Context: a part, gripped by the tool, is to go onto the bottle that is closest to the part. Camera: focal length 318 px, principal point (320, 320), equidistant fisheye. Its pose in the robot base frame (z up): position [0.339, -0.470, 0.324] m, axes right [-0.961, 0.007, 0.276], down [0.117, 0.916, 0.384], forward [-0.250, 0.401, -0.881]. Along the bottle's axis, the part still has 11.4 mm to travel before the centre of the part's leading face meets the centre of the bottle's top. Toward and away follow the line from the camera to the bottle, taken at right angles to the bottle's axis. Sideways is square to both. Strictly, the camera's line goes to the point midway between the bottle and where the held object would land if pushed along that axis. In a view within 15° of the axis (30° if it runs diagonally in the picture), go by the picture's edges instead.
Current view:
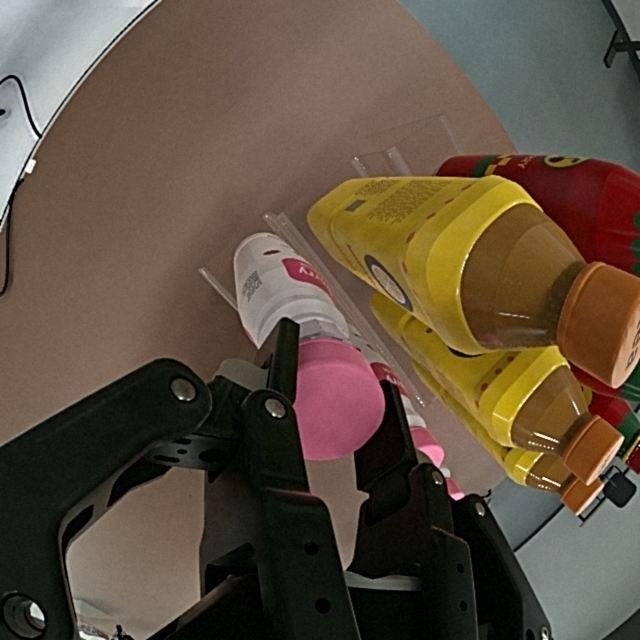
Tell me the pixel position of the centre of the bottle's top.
(319, 370)
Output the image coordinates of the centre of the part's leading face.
(319, 387)
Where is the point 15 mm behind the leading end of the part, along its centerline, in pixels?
(324, 410)
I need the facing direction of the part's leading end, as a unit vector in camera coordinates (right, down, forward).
[-0.12, -0.31, 0.94]
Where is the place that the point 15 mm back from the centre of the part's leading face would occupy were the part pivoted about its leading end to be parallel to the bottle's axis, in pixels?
(331, 412)
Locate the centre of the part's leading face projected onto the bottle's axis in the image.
(327, 386)
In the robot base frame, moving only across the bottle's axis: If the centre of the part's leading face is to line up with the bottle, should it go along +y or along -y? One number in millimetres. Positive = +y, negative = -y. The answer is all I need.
0.2
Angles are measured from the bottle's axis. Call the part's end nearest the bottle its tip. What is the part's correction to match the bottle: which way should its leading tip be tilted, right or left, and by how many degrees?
Left, 6 degrees
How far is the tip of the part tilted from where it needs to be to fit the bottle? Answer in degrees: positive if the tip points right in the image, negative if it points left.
+6°
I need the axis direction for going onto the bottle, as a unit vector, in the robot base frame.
[0.00, 0.00, -1.00]
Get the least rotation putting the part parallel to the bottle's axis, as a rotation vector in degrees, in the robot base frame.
[-5, -9, 0]
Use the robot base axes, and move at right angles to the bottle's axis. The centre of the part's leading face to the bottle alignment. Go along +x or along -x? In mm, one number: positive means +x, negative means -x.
-3.2
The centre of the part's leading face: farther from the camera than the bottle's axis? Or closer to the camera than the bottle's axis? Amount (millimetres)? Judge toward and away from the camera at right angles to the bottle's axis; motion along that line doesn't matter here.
Closer, 1.4 mm
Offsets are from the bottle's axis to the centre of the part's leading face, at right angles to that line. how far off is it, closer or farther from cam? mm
closer, 1.4 mm
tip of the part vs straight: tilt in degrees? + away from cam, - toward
+8°
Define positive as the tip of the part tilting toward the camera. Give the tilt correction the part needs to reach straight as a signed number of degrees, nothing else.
8
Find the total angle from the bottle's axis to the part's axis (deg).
11°
